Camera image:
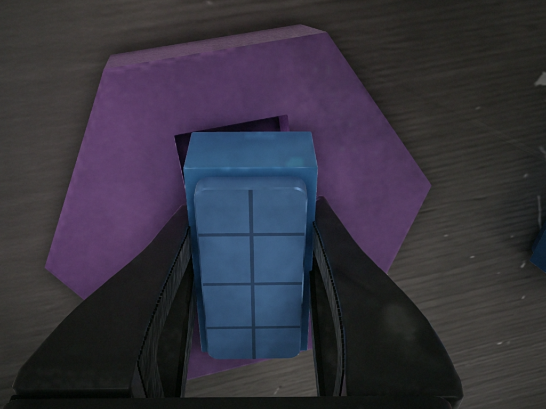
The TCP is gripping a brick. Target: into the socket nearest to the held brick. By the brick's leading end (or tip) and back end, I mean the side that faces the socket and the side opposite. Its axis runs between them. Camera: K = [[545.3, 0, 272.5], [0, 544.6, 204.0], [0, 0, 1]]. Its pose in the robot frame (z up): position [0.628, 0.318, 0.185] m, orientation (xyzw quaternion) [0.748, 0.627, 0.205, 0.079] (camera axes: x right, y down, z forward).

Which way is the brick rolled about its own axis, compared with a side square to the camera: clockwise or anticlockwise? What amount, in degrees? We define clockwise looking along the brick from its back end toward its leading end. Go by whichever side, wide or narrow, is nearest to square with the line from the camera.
anticlockwise, 1°

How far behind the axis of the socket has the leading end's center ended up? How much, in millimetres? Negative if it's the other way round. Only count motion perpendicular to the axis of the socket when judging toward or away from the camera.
-3.0

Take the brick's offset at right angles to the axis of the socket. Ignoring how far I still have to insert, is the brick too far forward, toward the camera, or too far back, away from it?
It's too far forward.

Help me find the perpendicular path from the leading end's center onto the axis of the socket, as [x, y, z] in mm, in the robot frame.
[3.2, -0.4, 0.0]

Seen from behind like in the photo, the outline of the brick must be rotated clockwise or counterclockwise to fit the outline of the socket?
counterclockwise

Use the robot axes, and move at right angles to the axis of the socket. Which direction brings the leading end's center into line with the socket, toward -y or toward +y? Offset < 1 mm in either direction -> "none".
none

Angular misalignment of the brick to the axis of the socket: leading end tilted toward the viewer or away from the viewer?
toward

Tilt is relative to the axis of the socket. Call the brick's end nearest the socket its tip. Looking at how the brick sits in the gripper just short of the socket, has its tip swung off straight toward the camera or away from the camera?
Its tip has swung 7° toward the camera.

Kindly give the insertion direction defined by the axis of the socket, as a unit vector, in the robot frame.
[0.00, 0.00, -1.00]

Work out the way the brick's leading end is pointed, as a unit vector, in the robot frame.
[-0.17, 0.21, -0.96]

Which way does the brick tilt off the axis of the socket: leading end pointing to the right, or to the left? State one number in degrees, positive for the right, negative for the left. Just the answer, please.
14

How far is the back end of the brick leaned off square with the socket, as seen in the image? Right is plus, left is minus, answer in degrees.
-14°
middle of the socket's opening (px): (248, 225)
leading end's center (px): (253, 228)
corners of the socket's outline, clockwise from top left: (173, 135), (287, 114), (310, 300), (213, 322)
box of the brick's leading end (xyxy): [191, 131, 311, 307]
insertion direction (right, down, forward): [-0.21, -0.38, 0.90]
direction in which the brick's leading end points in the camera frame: [-0.02, -0.55, 0.83]
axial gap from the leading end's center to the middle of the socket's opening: 9.5 mm
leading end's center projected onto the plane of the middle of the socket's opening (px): (248, 216)
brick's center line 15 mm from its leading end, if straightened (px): (263, 251)
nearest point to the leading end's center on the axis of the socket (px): (253, 238)
